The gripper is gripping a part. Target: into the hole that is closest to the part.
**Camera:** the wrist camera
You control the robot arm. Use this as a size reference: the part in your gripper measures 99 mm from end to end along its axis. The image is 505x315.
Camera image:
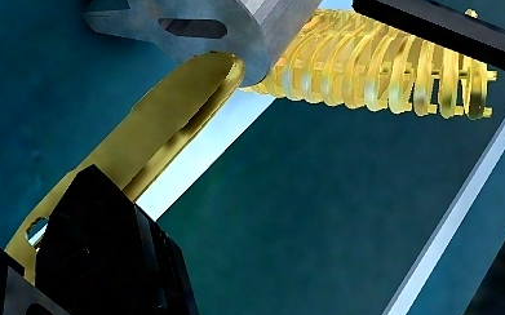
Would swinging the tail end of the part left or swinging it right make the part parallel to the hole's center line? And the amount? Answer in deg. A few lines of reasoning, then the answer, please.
Leading end at (227, 54)
50 mm back along its center line: (127, 161)
If it were straight, that would be at (137, 168)
The difference has a component of 12.3 px left
At about 3.27 px/mm, that's 12.3 / 3.27 = 3.8 mm
Its tail end leans asin(3.8 / 50) = 4° that way, so its leading end points right
Final answer: right, 4°
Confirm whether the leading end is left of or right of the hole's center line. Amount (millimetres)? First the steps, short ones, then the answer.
Leading end at (227, 54), hole at (191, 28)
Gap along the axis ≈ 2.8 mm
Pushed straight in, it lands at (232, 49)
Its miss has a component of 44.6 px right
Scale that way ≈ 2.89 px/mm
Offset = 44.6 / 2.89 = 15.4 mm
Final answer: right, 15.4 mm
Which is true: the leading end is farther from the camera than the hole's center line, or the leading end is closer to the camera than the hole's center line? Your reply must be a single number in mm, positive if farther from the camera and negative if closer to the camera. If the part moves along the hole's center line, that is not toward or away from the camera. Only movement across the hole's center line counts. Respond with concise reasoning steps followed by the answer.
Leading end at (227, 54), hole at (191, 28)
Gap along the axis ≈ 2.8 mm
Pushed straight in, it lands at (232, 49)
Its miss has a component of 8.9 px closer to the camera
Scale that way ≈ 1.46 px/mm
Offset = 8.9 / 1.46 = 6.1 mm
Final answer: -6.1
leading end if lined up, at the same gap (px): (187, 33)
